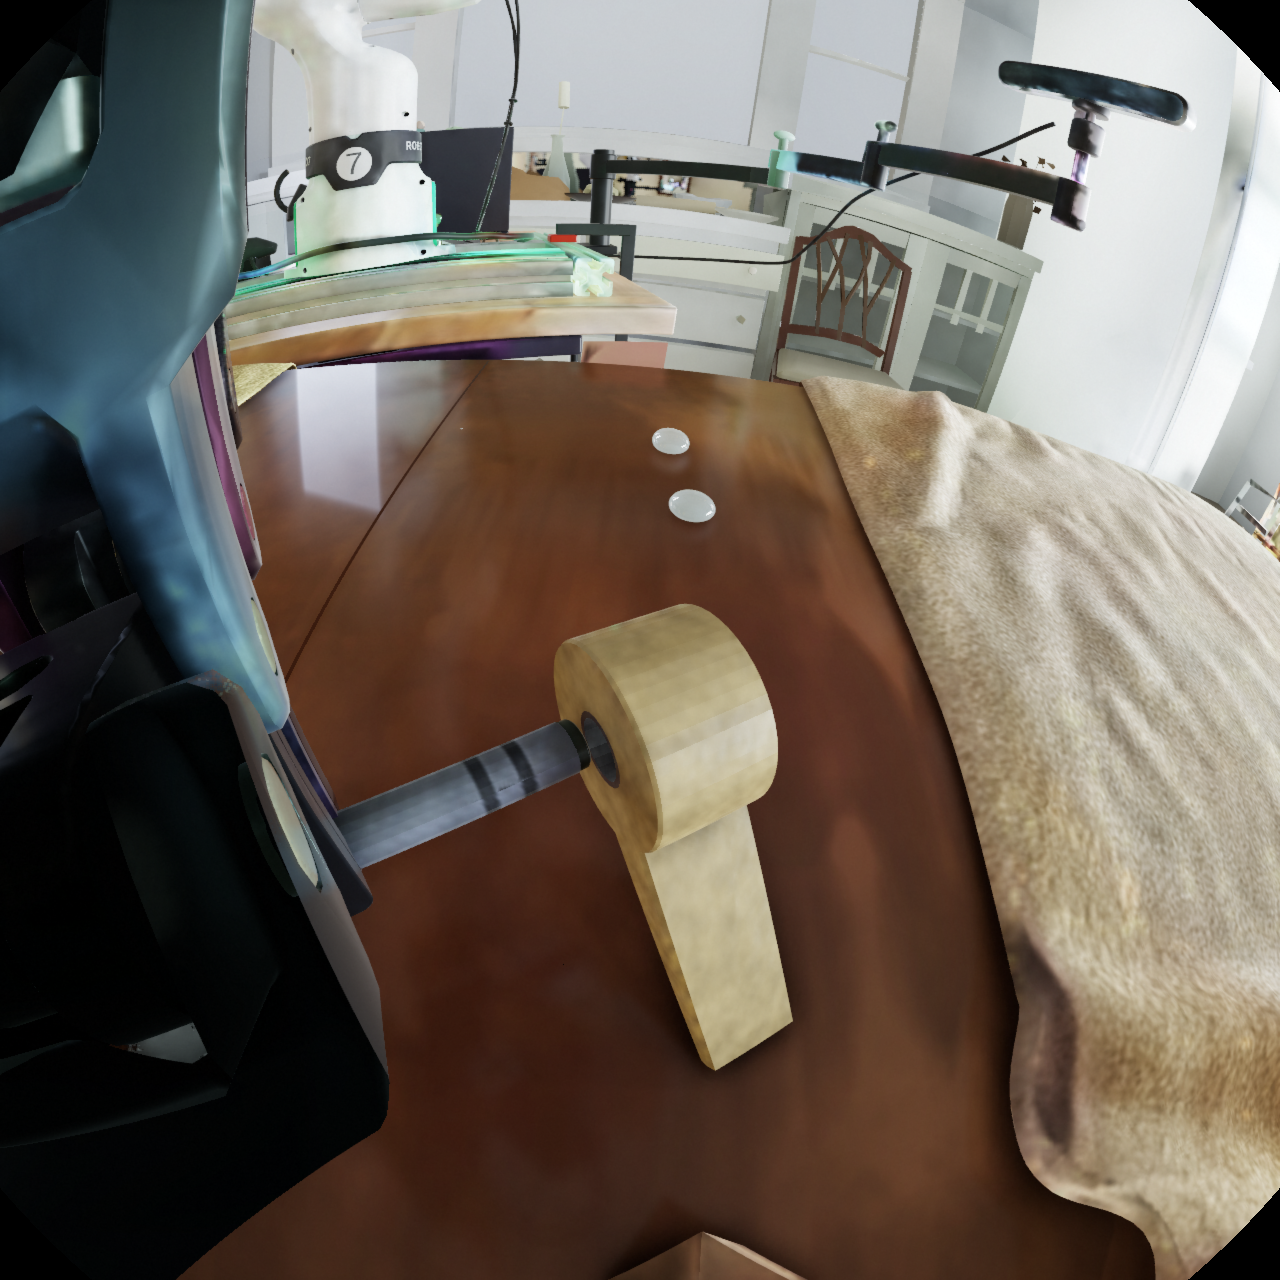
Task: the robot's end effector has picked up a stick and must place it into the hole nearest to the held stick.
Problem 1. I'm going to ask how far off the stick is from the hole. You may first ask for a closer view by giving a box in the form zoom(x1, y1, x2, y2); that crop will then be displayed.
zoom(350, 580, 660, 890)
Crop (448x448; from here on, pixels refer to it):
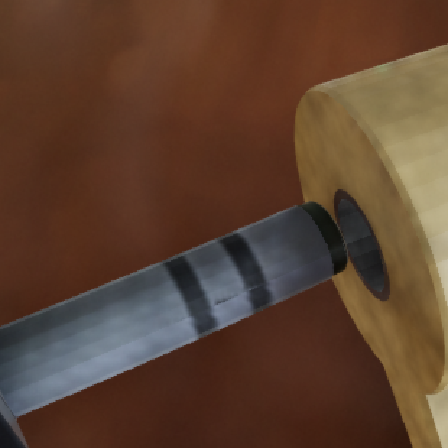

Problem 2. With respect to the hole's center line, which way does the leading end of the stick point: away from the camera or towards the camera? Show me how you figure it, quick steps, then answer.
If it were straight, the stick would be seen about 75° from end-on
It's seen about 70° from end-on
Its tail end leans 75 - 70 = 5° towards the camera, so its leading end points away from the camera
=> Away

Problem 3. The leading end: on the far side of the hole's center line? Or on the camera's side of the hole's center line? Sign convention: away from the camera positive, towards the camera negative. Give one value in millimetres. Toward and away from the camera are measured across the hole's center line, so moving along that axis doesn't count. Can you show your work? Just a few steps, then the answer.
Leading end at [330, 234], hole at [360, 245]
Gap along the axis ≈ 3.0 mm
Pushed straight in, it lands at [357, 223]
Its miss has a component of 5.6 px towards the camera
Scale that way ≈ 2.9 px/mm
Offset = 5.6 / 2.9 = 1.9 mm
=> -1.9

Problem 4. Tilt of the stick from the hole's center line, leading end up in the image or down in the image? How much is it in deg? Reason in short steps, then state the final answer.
Leading end at [330, 234]
30 mm back along its center line: [40, 359]
If it were straight, that would be at [35, 341]
The difference has a component of 18.3 px down in the image
At about 11.25 px/mm, that's 18.3 / 11.25 = 1.6 mm
Its tail end leans asin(1.6 / 30) = 3° that way, so its leading end points up in the image
=> 3° up

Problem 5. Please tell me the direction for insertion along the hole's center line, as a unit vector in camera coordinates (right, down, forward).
[0.87, -0.29, 0.41]

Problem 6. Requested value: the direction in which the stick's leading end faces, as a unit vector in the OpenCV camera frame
[0.81, -0.31, 0.50]
